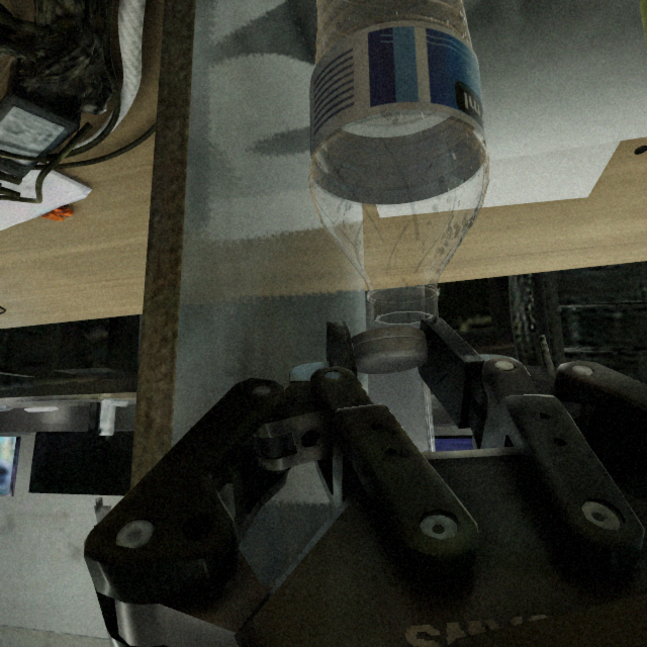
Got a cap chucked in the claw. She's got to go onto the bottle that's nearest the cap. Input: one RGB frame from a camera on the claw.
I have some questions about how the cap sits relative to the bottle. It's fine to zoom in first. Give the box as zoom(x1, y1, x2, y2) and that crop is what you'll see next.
zoom(320, 220, 490, 390)
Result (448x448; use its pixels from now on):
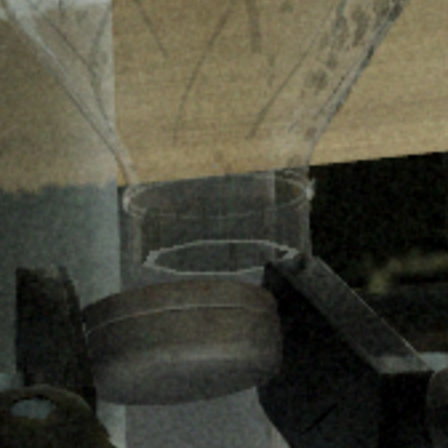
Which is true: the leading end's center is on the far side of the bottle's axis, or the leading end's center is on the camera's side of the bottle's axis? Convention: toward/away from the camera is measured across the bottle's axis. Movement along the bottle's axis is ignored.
Camera's side
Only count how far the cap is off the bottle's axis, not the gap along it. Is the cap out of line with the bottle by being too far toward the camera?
Yes
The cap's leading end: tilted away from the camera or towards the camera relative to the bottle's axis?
Away
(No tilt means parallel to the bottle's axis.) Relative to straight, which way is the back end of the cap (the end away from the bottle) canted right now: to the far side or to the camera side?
Camera side
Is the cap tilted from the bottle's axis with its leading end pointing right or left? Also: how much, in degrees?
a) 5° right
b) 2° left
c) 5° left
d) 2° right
c
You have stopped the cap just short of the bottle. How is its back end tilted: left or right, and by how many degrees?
Right, 5°
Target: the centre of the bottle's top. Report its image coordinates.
(219, 258)
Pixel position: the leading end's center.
(172, 312)
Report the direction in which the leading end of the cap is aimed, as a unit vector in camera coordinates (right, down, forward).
[-0.08, -0.94, 0.33]
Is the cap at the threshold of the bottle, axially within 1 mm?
No
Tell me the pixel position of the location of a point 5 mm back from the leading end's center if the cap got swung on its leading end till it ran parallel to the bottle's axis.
(174, 350)
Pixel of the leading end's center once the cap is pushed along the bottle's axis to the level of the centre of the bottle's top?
(169, 251)
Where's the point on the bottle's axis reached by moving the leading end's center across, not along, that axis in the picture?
(222, 318)
